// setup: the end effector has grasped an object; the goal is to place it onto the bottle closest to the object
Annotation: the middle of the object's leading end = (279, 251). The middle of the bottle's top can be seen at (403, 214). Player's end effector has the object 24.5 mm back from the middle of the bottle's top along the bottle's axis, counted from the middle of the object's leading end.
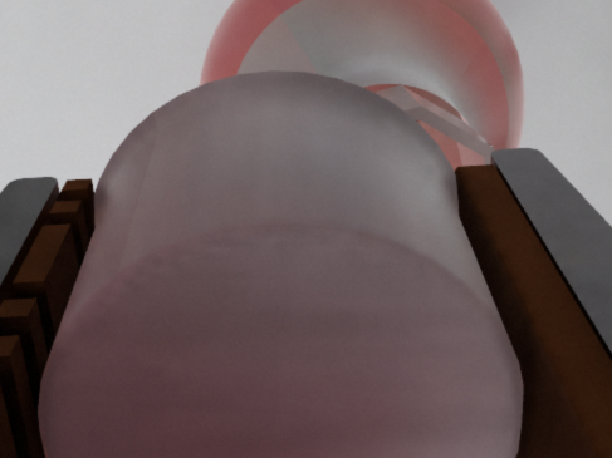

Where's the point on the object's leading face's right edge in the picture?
(468, 248)
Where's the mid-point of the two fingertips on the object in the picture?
(279, 250)
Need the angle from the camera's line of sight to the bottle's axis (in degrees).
17 degrees
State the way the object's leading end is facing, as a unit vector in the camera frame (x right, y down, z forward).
[-0.02, -0.44, 0.90]
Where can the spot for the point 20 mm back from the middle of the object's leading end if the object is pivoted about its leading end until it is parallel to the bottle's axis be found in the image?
(273, 352)
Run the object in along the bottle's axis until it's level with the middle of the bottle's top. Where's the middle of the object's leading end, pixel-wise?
(282, 182)
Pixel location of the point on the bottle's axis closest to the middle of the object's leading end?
(438, 291)
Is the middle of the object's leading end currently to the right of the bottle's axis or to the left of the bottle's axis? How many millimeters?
left, 13.4 mm
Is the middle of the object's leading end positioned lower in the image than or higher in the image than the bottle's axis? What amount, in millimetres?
higher, 3.6 mm
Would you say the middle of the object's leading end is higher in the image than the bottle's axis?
yes
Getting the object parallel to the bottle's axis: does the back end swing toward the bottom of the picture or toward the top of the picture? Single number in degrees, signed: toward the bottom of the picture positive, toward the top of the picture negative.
-13
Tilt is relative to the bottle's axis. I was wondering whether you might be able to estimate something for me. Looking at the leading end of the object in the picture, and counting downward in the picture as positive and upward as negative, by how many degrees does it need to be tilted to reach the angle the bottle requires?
+13°
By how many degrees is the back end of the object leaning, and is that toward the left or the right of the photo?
2°, toward the right.
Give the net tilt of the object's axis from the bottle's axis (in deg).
13 degrees
